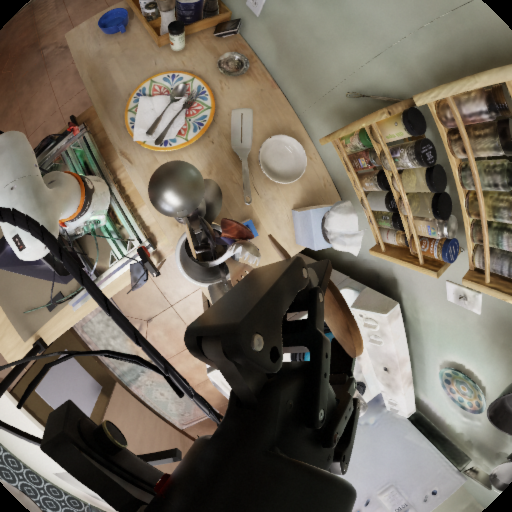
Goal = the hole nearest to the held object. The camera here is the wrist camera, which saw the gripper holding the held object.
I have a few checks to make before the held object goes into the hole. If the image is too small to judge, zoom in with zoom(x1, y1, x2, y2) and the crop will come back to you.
zoom(220, 190, 320, 290)
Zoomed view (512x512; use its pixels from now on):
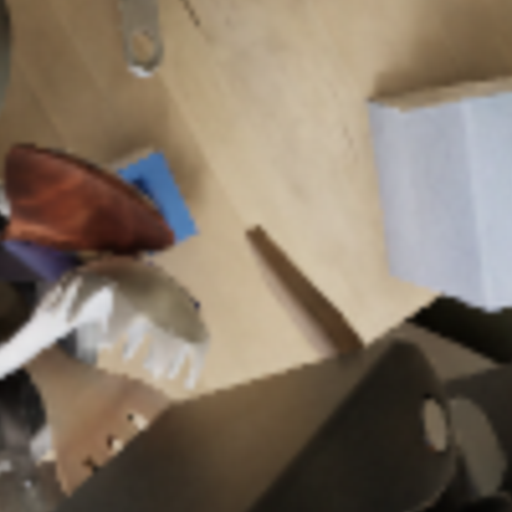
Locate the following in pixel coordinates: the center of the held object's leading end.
(264, 257)
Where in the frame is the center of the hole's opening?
(148, 204)
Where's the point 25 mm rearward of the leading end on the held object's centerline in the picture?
(276, 270)
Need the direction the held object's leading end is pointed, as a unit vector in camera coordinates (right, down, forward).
[-0.10, -0.25, 0.96]
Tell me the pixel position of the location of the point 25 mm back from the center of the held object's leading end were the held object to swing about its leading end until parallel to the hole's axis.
(285, 267)
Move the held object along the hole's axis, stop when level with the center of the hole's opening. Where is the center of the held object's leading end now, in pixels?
(146, 200)
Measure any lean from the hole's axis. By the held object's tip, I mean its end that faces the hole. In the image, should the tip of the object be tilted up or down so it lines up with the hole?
down
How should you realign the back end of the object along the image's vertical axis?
Tilt it up
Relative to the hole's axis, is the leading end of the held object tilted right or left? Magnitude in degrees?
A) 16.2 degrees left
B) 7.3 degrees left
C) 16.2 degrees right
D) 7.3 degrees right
D
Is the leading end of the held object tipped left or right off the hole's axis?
Right
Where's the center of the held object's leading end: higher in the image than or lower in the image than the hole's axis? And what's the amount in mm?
Unclear from this view: somewhere between 7.0 mm higher and 6.0 mm lower. I'd look again from closer, or from another side.
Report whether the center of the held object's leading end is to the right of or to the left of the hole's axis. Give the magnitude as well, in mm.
Unclear from this view: probably between 9.0 mm left and 3.0 mm right. A closer look or another angle would help.
